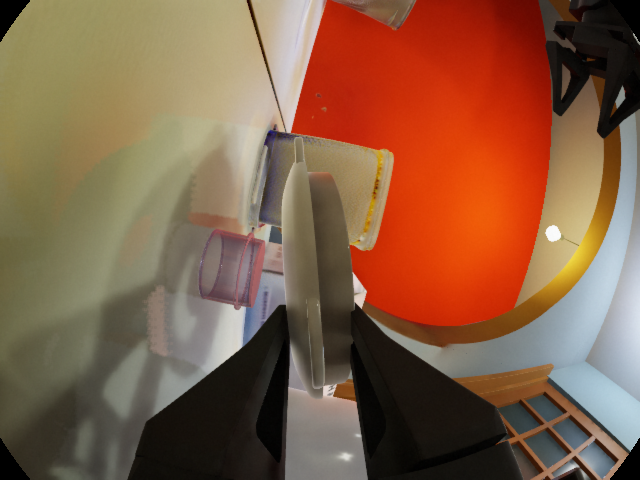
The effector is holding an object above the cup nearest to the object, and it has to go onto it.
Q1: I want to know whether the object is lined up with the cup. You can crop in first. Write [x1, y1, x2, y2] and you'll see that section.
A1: [130, 140, 420, 430]
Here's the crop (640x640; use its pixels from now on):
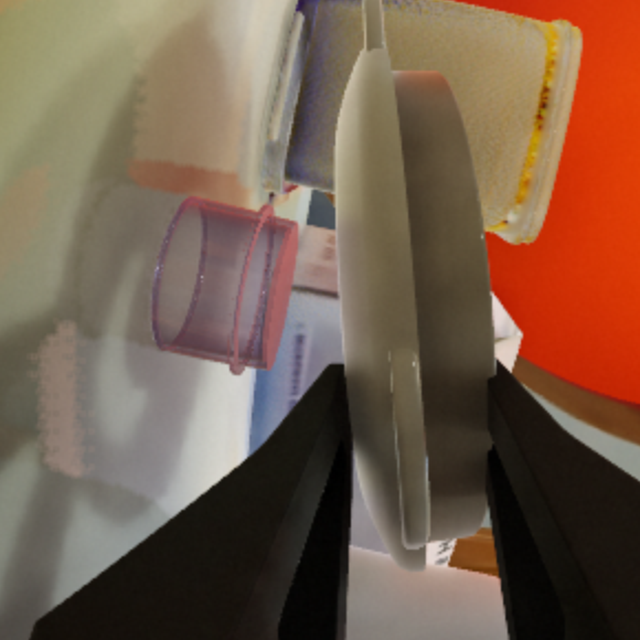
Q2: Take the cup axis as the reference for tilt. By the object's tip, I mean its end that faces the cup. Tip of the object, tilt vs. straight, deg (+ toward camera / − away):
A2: -3°
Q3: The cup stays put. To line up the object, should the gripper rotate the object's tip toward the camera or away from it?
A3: Rotate the tip 3° toward the camera.
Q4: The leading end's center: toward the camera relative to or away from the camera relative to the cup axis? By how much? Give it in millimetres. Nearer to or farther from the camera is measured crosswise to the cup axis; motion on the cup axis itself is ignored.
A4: Can't tell exactly from this view: somewhere between 1 mm toward and 24 mm away. I'd look again from closer, or from another side.
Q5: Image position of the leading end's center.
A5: (349, 310)
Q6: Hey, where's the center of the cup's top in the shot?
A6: (283, 296)
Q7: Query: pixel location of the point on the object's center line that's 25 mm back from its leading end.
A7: (441, 304)
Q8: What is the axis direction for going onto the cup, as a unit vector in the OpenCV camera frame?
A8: [-0.98, -0.19, -0.11]
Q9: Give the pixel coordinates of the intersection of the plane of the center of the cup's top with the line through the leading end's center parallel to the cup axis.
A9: (284, 298)
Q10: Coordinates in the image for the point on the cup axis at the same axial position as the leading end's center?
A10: (350, 309)
